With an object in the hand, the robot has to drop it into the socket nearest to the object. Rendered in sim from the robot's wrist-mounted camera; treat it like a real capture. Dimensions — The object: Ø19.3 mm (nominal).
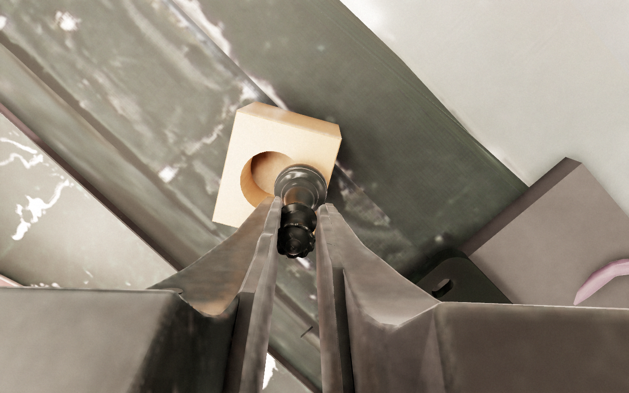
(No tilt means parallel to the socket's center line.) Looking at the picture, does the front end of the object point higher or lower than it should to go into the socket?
higher

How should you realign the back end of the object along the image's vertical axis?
Tilt it up

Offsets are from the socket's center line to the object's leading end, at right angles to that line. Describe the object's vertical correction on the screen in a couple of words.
Move it up

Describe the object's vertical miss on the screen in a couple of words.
Too far down

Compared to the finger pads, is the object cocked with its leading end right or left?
Right
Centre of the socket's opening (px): x=271, y=182
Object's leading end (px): x=300, y=187
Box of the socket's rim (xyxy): [240, 151, 303, 212]
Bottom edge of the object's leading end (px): x=301, y=210
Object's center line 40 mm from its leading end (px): x=293, y=247
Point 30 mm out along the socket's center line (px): x=260, y=205
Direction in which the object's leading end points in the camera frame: [0.03, -0.46, 0.89]
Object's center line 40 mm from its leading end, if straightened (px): x=293, y=222
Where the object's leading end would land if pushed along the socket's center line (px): x=301, y=185
